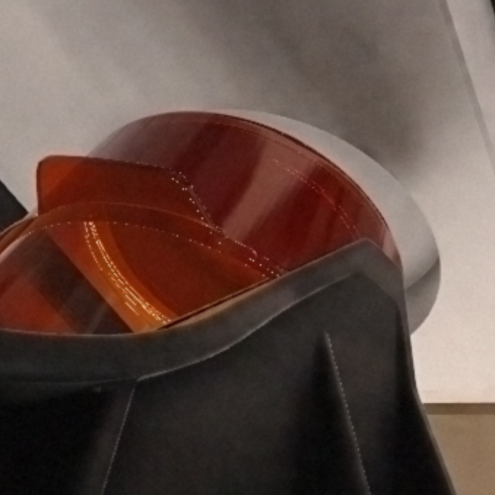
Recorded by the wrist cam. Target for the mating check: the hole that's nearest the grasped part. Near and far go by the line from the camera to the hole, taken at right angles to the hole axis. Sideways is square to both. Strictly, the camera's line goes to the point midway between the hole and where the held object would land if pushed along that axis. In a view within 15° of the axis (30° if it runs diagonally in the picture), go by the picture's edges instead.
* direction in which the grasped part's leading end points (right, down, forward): [0.24, -0.69, 0.69]
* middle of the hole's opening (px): [269, 256]
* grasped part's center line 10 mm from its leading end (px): [226, 282]
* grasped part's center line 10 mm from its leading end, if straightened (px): [227, 284]
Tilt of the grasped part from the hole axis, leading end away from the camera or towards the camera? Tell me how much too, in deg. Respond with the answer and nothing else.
2 degrees away
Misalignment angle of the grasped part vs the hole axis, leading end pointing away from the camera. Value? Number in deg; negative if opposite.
+2
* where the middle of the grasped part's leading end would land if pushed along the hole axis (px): [244, 246]
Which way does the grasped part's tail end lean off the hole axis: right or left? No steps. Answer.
left
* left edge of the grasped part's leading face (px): [86, 182]
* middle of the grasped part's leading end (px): [241, 254]
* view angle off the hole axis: 49 degrees
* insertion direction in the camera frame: [0.21, -0.72, 0.66]
